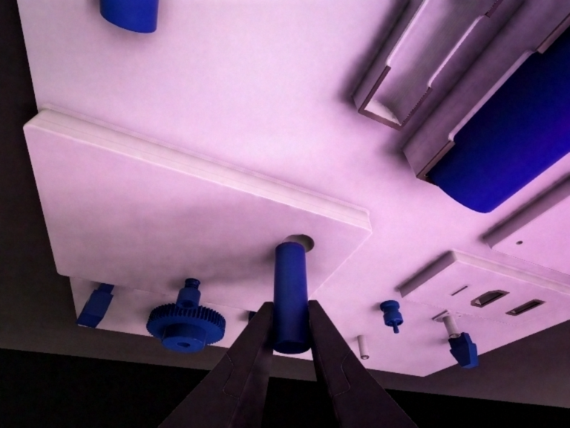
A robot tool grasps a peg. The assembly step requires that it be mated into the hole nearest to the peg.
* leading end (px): (290, 250)
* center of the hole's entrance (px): (297, 244)
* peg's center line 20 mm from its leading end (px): (290, 284)
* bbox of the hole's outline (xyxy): [281, 234, 314, 254]
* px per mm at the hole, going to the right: 1.9
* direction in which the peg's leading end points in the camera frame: [0.00, -0.73, 0.68]
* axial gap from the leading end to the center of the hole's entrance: 1.0 mm
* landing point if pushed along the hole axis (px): (290, 248)
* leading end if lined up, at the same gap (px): (298, 246)

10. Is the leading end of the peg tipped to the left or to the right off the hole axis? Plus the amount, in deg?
0.3° right

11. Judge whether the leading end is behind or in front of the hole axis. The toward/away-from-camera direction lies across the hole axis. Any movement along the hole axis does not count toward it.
behind

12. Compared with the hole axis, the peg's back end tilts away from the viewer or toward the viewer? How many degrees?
1.4° away
